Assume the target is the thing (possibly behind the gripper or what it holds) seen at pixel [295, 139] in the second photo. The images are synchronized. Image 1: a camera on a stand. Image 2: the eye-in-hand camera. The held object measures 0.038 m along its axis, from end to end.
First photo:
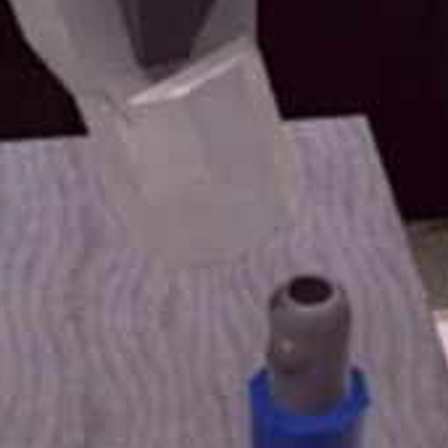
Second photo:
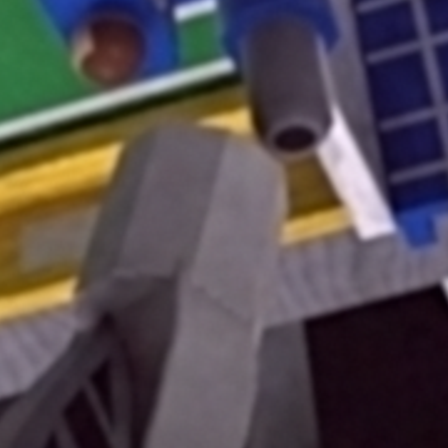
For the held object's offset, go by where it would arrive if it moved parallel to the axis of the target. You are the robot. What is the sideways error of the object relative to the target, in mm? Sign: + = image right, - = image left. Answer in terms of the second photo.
-9.3 mm
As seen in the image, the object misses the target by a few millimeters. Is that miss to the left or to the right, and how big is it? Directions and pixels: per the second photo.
To the left, 9.3 mm
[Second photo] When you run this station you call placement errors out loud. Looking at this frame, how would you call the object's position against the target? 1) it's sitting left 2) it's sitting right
1
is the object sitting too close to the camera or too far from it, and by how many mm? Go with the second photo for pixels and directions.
too close to the camera, 3.0 mm
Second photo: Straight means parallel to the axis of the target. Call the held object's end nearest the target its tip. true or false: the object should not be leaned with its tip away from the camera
true
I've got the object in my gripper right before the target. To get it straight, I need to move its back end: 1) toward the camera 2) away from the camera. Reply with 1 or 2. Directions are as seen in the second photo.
2
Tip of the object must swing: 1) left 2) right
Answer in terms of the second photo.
1
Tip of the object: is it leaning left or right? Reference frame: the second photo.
Right.
